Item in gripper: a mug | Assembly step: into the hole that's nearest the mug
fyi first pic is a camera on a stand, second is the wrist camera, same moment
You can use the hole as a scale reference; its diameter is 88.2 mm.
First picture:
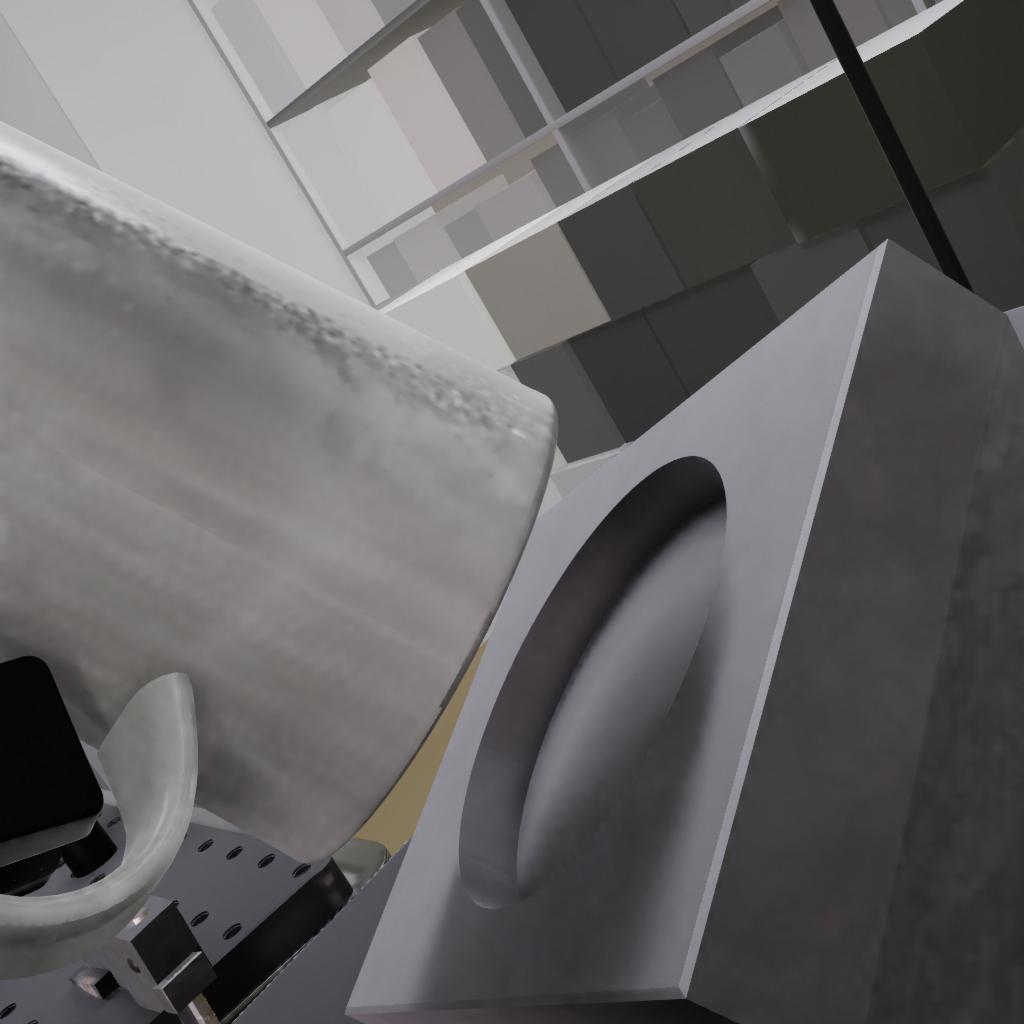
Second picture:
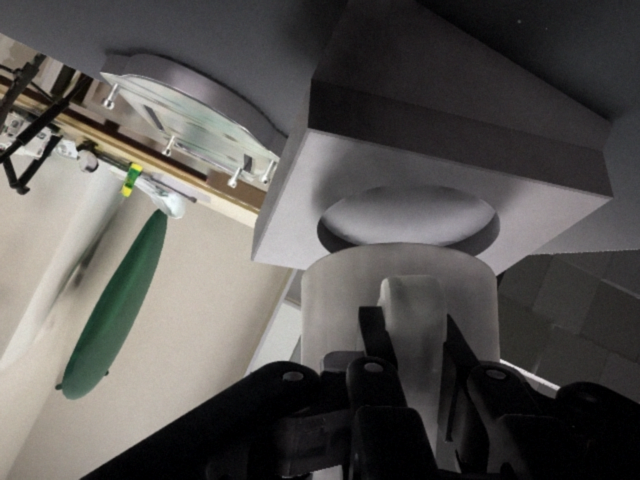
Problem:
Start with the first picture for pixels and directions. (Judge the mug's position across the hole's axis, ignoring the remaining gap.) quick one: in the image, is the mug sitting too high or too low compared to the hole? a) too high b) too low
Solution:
b
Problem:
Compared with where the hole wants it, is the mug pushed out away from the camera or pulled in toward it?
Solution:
Pulled in
